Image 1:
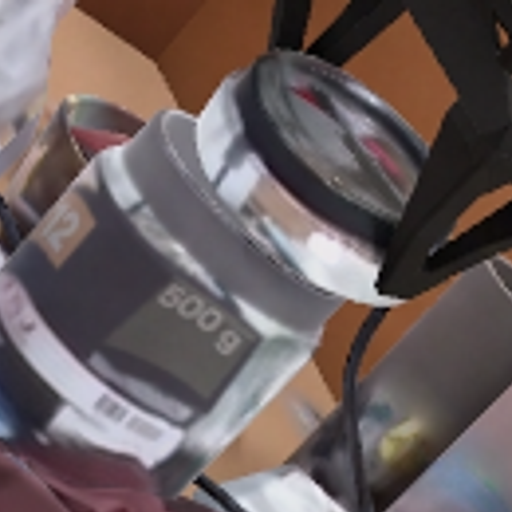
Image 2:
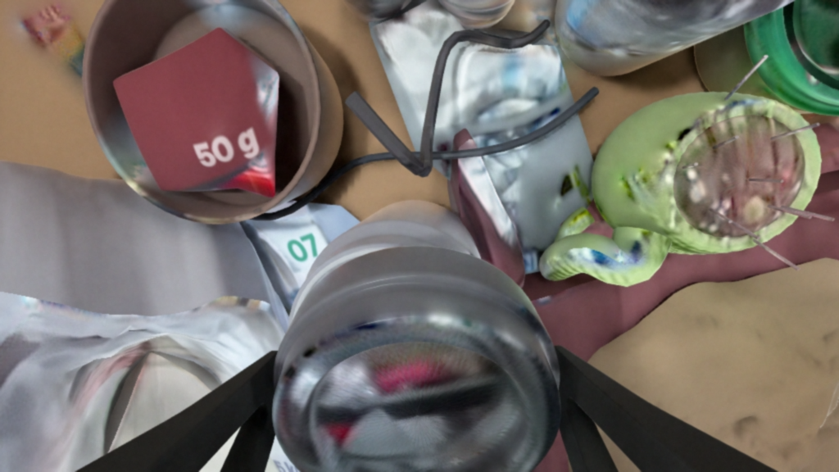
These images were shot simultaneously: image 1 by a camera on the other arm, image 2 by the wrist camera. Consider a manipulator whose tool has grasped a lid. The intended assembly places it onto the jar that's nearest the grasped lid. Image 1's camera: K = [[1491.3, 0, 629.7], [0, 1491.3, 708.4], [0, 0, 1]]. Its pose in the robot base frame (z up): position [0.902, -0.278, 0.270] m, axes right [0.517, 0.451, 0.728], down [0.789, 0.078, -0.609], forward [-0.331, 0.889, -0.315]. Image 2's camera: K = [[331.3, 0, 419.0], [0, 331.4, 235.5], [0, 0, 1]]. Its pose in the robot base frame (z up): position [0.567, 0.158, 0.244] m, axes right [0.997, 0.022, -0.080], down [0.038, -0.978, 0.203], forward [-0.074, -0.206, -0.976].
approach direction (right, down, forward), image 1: [-0.73, 0.61, 0.32]
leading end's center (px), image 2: (416, 355)
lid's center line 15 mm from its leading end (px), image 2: (417, 391)
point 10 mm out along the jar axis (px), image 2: (382, 359)
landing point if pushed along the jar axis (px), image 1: (286, 234)

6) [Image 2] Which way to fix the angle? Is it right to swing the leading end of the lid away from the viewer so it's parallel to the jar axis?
yes

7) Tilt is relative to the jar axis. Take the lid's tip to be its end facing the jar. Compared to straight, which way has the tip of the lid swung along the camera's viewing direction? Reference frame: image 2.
Toward the camera

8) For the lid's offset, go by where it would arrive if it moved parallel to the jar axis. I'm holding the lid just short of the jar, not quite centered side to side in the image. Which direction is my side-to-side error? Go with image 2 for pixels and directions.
Rightward.

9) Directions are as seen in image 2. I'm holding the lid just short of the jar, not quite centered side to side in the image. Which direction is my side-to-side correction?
Leftward.
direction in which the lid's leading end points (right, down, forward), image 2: [-0.01, -0.41, 0.91]
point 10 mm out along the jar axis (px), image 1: (279, 181)
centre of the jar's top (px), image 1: (259, 203)

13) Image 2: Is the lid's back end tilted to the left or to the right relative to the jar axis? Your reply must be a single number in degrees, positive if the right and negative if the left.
8
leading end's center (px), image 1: (313, 205)
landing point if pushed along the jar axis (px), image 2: (420, 335)

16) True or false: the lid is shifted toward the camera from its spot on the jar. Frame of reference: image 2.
True
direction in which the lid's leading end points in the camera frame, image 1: [-0.66, 0.54, 0.53]
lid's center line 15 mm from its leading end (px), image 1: (338, 172)
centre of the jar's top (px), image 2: (387, 344)

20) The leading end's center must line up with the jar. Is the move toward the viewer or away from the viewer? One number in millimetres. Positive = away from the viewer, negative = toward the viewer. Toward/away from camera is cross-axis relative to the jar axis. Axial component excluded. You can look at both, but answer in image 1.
5.3

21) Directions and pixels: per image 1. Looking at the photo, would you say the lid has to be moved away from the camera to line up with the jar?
Yes

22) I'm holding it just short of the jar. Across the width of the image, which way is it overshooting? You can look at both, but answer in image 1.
To the right.

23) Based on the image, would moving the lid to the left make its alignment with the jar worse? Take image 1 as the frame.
No
